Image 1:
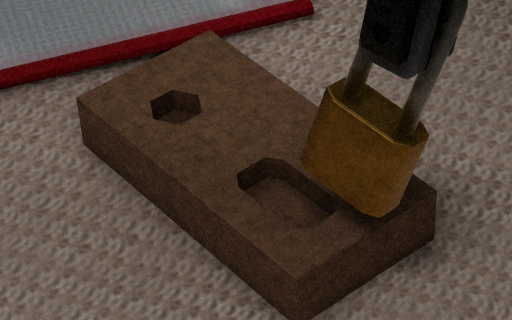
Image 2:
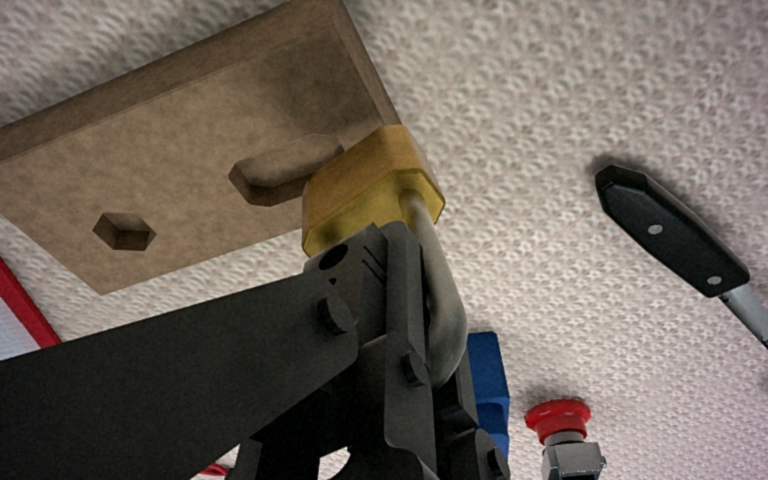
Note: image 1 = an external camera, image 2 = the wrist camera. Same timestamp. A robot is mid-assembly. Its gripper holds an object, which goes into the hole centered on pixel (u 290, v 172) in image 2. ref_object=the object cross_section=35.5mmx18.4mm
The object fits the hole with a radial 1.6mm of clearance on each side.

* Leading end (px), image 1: (348, 182)
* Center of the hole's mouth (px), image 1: (285, 192)
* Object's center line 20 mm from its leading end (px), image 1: (366, 137)
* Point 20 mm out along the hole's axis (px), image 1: (284, 149)
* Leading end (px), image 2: (363, 174)
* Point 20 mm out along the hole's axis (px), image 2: (287, 215)
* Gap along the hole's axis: 20 mm
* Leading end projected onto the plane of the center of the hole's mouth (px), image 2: (361, 131)
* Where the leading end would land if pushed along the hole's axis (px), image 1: (347, 225)
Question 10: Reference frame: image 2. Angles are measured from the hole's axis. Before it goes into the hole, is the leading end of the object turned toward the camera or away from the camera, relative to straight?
away
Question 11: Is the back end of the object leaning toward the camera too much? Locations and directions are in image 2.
Yes
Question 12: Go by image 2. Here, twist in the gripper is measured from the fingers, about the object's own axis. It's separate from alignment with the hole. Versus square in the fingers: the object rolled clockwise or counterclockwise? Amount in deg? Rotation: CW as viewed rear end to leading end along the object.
1° counterclockwise
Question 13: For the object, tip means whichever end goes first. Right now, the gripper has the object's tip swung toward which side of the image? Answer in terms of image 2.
Left
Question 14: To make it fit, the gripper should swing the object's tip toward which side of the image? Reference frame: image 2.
Right
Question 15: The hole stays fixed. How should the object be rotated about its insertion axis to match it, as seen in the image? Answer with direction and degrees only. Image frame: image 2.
clockwise 11 degrees
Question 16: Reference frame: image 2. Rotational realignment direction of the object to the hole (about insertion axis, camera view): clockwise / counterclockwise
clockwise
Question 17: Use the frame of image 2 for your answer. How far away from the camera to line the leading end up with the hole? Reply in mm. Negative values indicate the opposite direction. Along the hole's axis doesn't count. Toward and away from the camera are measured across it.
+17
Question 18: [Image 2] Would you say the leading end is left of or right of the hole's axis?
Right
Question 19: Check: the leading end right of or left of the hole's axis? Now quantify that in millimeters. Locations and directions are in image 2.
22 mm right
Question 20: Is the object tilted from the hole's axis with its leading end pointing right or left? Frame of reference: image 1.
Left
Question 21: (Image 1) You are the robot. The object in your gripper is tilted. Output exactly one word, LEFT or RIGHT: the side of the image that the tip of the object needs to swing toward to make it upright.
RIGHT
